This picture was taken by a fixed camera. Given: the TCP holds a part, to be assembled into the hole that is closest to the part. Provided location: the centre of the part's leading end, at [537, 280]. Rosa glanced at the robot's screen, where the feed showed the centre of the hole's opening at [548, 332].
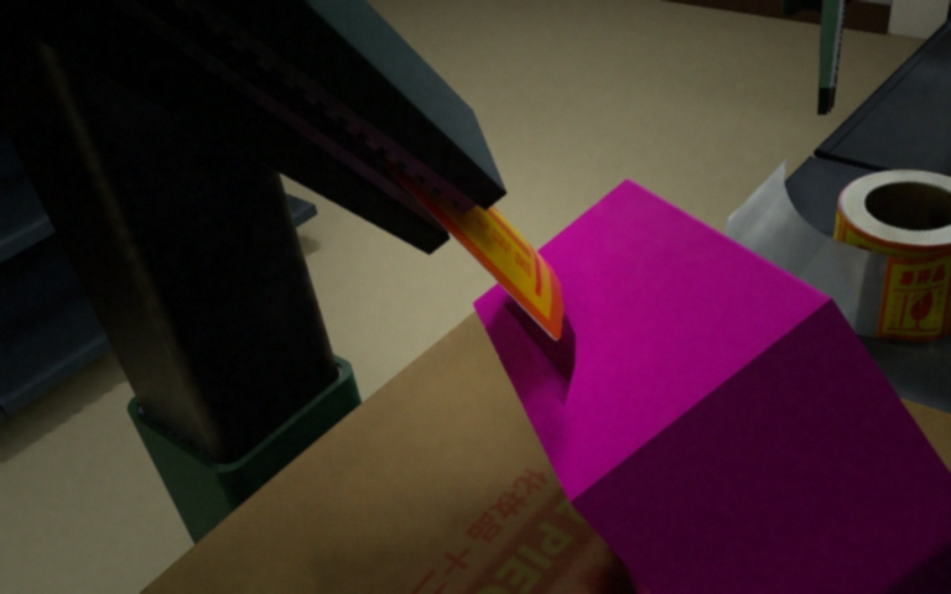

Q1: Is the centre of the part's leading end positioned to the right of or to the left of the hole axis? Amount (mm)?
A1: Right, 4.7 mm

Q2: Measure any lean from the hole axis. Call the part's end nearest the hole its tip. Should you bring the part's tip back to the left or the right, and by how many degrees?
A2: The left, 4°

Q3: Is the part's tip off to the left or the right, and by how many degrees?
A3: The right, 4°

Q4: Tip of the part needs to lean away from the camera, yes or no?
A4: No

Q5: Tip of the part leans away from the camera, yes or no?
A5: Yes

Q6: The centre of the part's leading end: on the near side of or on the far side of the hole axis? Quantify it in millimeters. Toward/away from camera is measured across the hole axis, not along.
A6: Far side, 8.5 mm

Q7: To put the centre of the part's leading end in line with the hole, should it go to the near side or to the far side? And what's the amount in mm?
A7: Near side, 8.5 mm
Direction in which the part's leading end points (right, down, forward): [0.66, 0.66, 0.36]
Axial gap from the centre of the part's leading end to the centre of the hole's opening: 6.1 mm
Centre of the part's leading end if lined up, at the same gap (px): [529, 309]
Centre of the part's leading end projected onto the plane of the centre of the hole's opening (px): [556, 303]
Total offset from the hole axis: 9.7 mm
